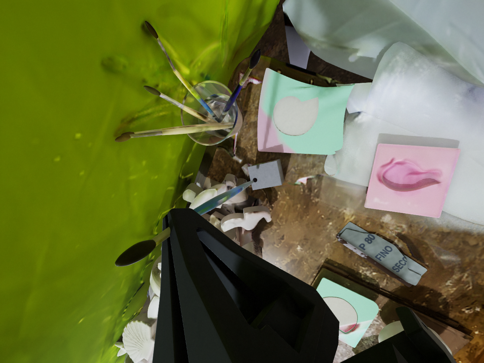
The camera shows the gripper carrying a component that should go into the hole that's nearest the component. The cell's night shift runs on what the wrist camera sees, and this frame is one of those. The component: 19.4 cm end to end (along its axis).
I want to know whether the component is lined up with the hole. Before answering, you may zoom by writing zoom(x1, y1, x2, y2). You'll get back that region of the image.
zoom(200, 130, 300, 230)
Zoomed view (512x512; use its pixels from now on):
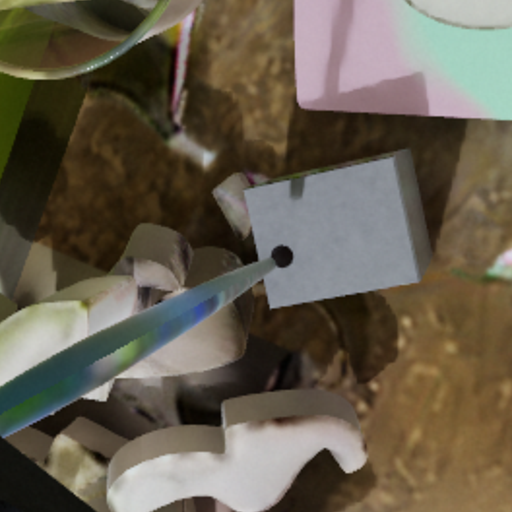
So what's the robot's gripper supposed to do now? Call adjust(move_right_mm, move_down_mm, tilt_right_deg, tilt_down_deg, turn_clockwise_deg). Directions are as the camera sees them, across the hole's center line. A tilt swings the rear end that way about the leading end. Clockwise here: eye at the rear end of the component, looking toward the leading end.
adjust(-0.4, 0.5, 0, 1, 0)
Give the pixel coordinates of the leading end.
(269, 264)
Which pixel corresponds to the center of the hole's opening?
(282, 256)
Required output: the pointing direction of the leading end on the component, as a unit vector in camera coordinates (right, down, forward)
[0.27, -0.13, 0.95]
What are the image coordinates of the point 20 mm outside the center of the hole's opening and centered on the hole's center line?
(265, 268)
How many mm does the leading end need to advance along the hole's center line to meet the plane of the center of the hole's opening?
Unclear from nearly end-on: about 10 to 38 mm. A side view would help.
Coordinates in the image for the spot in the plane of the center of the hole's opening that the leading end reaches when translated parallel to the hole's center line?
(283, 254)
